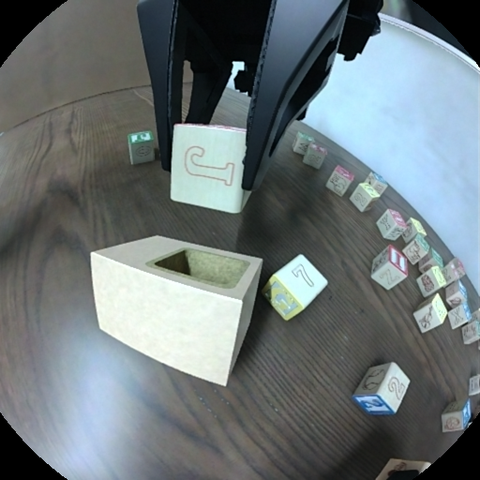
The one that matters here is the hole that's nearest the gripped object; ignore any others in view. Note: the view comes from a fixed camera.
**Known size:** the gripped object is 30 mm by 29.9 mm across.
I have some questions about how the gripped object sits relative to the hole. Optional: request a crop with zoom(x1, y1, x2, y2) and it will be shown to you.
zoom(30, 70, 290, 330)
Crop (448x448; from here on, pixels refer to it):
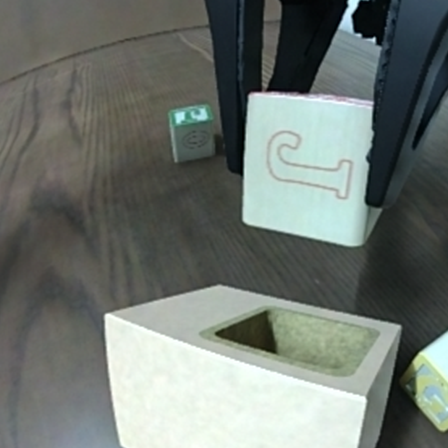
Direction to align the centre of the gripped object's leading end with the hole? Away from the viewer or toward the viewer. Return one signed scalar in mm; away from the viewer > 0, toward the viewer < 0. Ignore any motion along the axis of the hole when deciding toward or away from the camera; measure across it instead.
-7
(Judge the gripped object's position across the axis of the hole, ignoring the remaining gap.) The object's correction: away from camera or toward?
Toward the camera.
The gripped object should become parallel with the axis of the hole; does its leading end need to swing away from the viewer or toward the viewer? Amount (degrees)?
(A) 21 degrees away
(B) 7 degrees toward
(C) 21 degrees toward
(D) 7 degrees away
C
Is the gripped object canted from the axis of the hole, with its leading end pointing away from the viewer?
yes
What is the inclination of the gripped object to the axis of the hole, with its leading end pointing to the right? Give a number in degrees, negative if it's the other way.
3
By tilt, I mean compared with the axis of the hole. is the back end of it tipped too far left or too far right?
left
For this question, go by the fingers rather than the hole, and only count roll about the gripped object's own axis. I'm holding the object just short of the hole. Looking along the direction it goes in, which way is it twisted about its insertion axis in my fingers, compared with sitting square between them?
Counterclockwise
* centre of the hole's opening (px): x=297, y=333
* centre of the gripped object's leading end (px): x=317, y=214
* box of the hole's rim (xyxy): [208, 307, 371, 371]
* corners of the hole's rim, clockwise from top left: x=208, y=334, x=271, y=307, x=371, y=330, x=339, y=371
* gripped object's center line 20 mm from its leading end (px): x=326, y=138
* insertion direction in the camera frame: [-0.16, 0.97, 0.19]
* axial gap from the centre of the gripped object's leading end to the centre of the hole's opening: 30 mm
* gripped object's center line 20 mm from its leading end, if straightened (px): x=330, y=140
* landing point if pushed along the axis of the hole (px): x=302, y=325
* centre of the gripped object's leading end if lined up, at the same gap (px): x=313, y=213
